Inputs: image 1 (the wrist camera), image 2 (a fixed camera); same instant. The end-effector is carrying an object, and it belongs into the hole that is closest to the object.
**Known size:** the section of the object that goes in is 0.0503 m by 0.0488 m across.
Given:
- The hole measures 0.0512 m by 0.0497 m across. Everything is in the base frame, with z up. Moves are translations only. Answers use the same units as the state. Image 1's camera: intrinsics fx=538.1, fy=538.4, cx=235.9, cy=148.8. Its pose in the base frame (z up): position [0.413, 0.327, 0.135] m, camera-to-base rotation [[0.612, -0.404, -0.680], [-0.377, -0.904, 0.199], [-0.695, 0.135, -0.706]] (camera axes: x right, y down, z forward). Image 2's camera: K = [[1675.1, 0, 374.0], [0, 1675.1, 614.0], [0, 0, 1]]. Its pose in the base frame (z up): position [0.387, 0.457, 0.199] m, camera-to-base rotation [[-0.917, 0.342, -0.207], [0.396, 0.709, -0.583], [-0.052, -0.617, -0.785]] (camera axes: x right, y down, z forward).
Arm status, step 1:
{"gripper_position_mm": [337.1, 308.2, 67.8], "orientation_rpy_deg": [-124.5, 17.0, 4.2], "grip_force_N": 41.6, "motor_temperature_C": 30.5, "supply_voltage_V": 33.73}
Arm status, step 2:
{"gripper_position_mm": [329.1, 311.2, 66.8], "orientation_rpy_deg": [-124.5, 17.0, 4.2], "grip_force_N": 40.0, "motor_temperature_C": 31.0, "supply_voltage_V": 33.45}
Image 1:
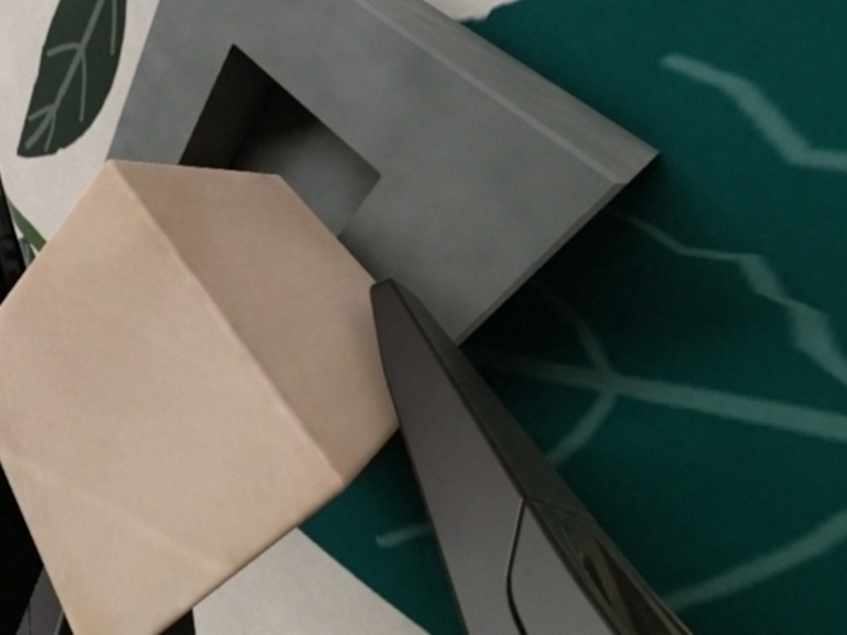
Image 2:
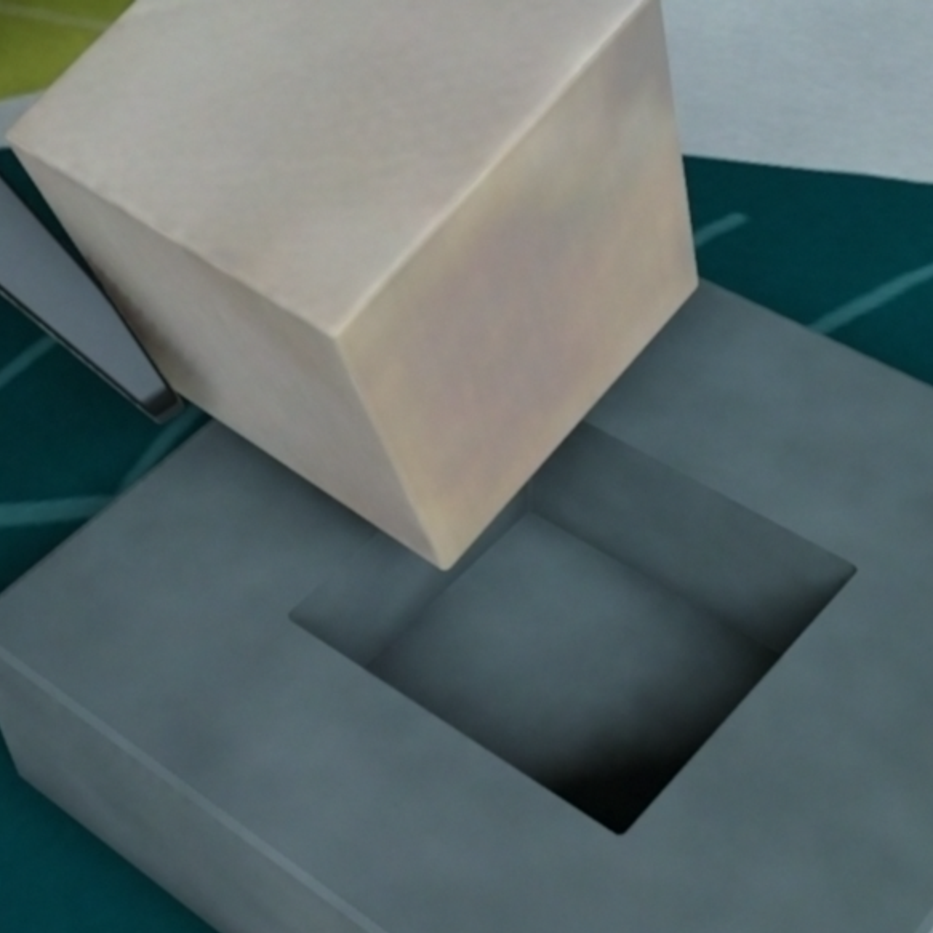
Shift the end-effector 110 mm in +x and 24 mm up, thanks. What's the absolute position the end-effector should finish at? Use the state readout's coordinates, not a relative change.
[439.1, 311.2, 90.8]
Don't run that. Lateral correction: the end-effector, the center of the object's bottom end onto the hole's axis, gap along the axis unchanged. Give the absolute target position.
[325.3, 345.5, 66.8]
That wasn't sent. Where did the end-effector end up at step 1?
[337.1, 308.2, 67.8]
